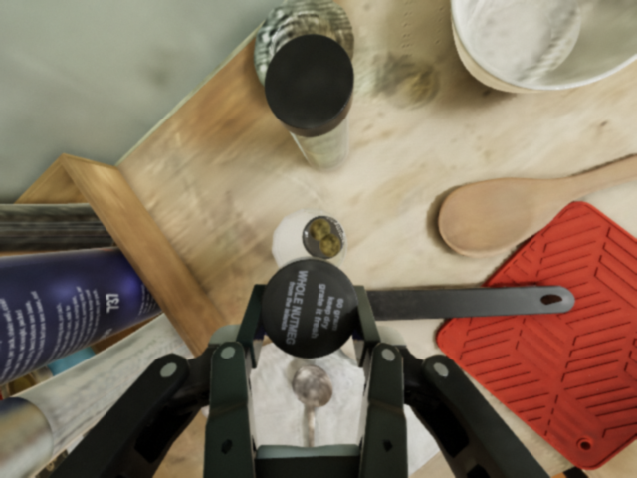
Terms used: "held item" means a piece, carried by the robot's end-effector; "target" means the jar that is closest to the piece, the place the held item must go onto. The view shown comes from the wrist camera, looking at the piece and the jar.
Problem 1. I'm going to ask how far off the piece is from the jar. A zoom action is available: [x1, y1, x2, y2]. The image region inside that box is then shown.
[160, 170, 460, 470]
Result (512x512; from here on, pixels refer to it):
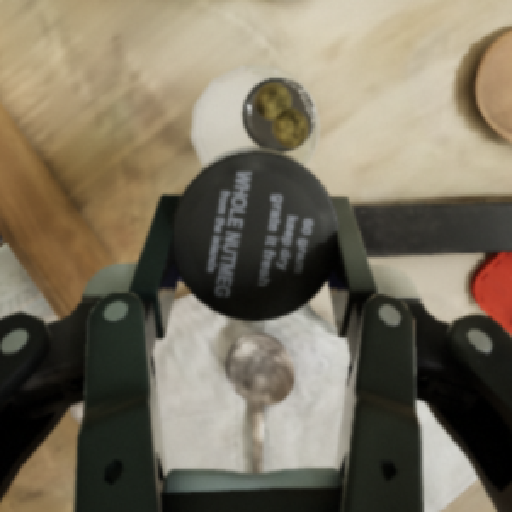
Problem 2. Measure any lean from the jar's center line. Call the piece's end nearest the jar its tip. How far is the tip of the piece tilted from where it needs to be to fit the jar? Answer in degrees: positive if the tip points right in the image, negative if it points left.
-12°
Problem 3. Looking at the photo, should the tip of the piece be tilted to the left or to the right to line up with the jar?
To the right.
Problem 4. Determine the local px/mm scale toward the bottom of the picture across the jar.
2.9
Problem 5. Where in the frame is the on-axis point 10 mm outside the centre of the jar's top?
x=246, y=133
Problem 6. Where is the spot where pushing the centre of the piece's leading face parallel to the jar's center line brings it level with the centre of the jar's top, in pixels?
x=259, y=215
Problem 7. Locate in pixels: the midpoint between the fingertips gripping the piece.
x=255, y=210
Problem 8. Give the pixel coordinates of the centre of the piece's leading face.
x=254, y=223
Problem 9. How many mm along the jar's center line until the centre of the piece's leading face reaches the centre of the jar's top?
Can't tell exactly when looking along the axis: roughly 0 to 11 mm. A look from the side would help.
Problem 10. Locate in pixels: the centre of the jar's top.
x=252, y=130
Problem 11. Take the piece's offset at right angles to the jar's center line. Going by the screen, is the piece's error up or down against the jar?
The error is down on the screen.
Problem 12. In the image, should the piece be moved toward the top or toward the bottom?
Top
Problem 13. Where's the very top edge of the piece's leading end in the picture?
x=254, y=146
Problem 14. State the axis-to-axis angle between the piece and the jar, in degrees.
12°
